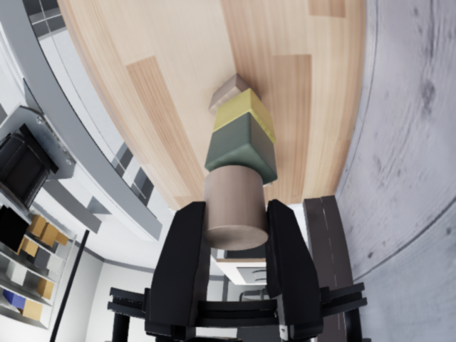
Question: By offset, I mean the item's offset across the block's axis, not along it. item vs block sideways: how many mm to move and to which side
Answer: 4 mm, right
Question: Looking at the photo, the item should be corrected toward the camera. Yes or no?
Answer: Yes
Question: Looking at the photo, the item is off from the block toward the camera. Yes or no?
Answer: No
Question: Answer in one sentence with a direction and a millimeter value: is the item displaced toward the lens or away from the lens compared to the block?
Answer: It is displaced 4 mm away from the lens.
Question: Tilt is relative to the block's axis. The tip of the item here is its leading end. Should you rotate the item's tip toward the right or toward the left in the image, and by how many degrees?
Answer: Toward the right, 4°
